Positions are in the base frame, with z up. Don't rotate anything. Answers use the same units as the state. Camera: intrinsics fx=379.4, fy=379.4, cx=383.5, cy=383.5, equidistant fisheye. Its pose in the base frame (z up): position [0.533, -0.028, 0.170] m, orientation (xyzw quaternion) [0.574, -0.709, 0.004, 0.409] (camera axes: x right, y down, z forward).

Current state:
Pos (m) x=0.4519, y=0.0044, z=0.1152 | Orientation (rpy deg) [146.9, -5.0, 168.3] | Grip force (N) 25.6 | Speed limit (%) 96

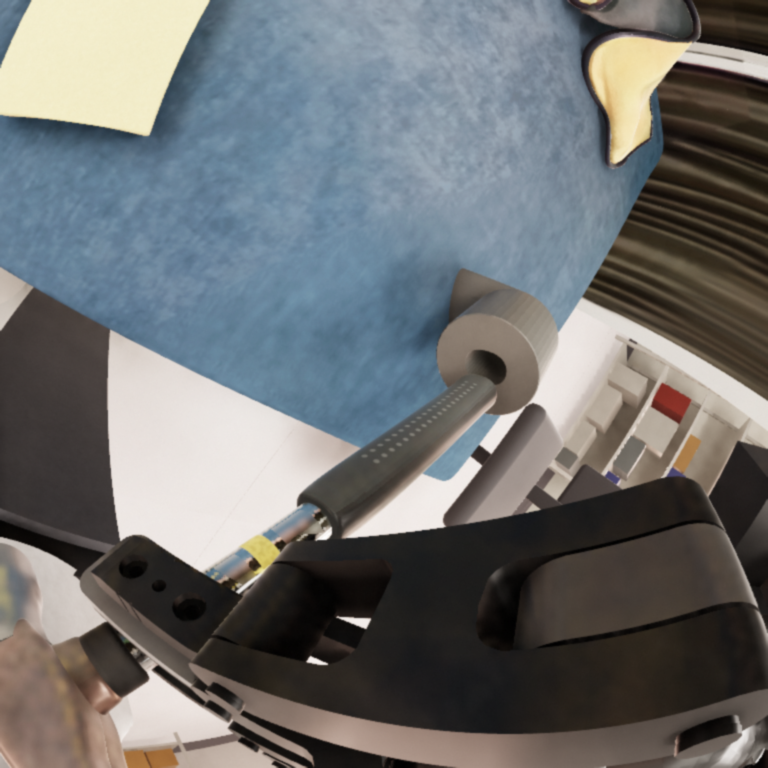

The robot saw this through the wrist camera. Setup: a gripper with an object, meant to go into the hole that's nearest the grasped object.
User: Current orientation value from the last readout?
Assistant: [146.9, -5.0, 168.3]
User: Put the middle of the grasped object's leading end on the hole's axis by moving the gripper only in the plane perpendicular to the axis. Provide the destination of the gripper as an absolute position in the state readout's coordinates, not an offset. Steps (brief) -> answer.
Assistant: Now at x=0.4519, y=0.0044, z=0.1152
Move by x=0.0082, y=0.0006, z=-0.0016
x: 0.4519 + 0.0082 = 0.4601
y: 0.0044 + 0.0006 = 0.0050
z: 0.1152 - 0.0016 = 0.1136
Answer: x=0.4601, y=0.0050, z=0.1136
